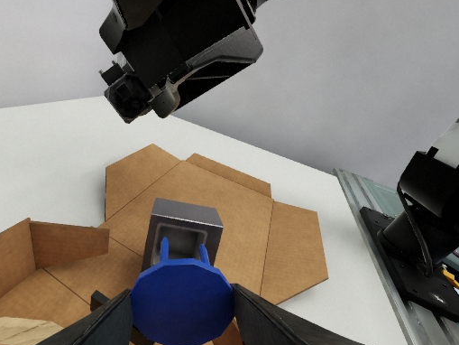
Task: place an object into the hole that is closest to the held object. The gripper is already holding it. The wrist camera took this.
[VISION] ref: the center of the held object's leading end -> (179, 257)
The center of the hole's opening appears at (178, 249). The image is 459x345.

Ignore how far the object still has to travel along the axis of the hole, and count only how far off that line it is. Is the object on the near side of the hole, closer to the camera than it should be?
Yes
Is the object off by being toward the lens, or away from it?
Toward the lens, 4.8 mm.
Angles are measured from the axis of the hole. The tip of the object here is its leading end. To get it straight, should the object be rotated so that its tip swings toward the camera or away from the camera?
Away from the camera
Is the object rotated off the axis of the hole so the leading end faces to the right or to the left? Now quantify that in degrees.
left, 1°
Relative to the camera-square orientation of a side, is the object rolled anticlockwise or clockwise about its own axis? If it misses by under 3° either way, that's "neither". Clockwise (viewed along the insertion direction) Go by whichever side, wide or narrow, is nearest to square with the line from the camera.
clockwise
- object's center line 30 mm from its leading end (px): (181, 295)
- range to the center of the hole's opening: 17.2 cm
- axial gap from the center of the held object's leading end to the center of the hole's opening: 16.4 mm
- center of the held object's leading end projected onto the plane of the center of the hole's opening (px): (179, 243)
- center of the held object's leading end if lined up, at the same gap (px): (178, 263)
